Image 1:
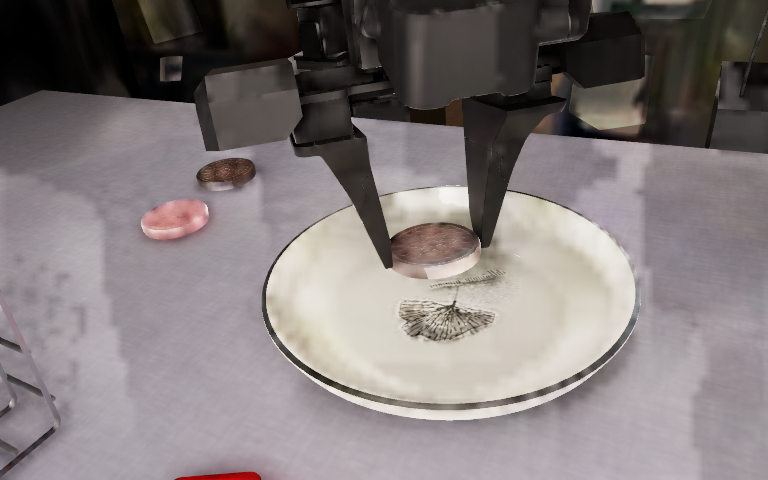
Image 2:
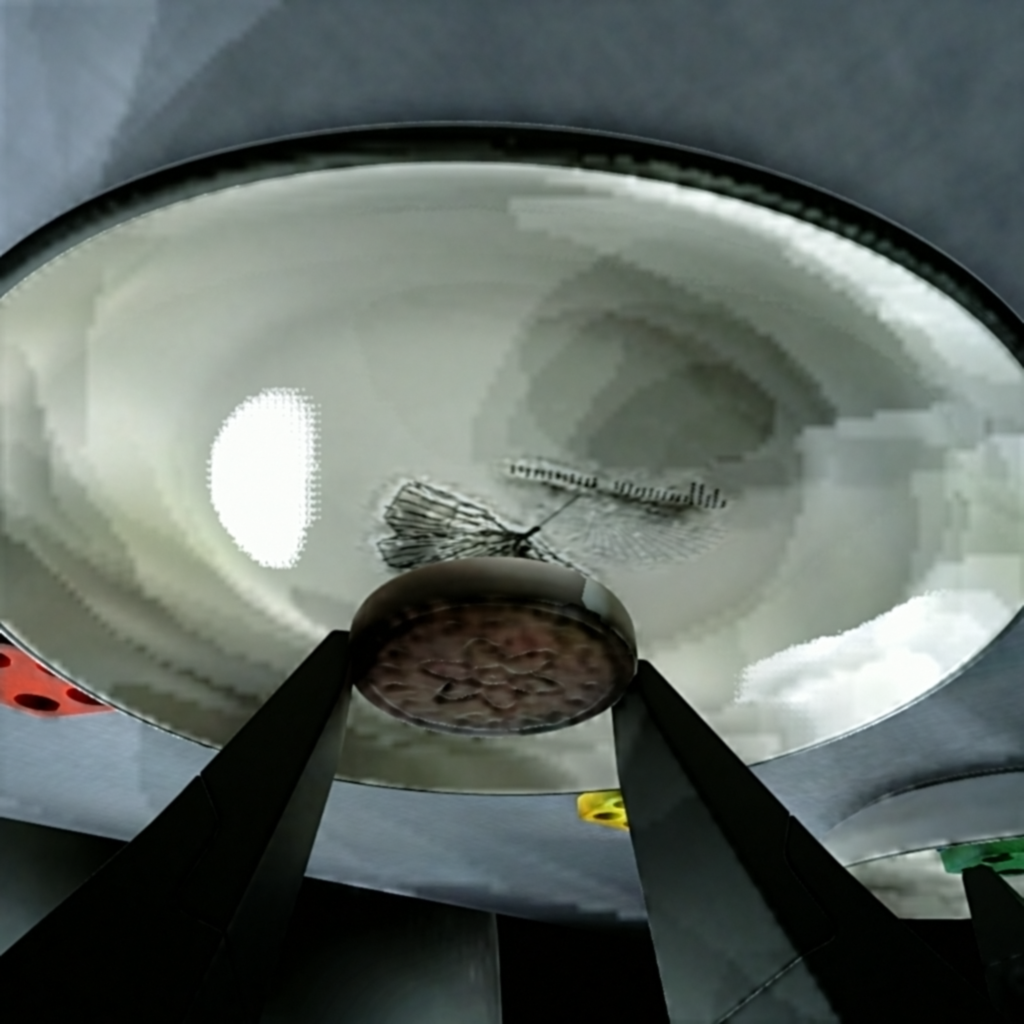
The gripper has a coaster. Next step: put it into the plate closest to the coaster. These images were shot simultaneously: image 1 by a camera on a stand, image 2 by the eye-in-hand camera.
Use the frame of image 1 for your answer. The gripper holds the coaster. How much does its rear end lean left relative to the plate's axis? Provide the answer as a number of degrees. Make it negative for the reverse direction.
+1.2
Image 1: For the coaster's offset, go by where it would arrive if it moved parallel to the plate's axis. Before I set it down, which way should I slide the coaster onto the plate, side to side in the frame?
Right
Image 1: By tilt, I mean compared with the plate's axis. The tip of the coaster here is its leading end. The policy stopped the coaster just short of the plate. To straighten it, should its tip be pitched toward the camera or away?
Its tip should be pitched away from the camera.
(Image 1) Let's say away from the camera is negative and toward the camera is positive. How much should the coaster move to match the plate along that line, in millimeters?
+8 mm
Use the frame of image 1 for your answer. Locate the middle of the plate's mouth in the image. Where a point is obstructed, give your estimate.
(443, 269)
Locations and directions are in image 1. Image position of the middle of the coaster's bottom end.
(433, 255)
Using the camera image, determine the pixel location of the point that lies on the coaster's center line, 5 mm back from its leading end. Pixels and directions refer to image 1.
(432, 247)
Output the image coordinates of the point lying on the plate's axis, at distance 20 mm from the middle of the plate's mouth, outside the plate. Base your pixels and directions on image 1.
(441, 235)
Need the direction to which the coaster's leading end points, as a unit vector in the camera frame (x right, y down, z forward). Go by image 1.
[0.11, 0.88, 0.47]
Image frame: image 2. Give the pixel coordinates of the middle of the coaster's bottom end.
(492, 637)
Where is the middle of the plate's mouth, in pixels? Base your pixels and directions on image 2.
(496, 648)
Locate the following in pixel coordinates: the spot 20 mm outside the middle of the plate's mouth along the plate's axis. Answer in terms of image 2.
(494, 759)
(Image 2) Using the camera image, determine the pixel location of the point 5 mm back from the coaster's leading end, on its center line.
(492, 663)
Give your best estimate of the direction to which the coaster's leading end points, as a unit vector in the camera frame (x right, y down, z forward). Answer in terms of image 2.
[0.00, -0.73, 0.68]
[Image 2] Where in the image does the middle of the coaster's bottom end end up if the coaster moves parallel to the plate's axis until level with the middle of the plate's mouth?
(493, 622)
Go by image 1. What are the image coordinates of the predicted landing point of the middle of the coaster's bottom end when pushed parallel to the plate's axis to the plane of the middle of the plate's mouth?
(433, 260)
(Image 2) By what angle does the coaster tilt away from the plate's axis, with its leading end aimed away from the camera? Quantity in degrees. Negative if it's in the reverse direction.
+4.1
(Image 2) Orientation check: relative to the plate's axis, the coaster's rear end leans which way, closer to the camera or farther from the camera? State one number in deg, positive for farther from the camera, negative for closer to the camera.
-4.1
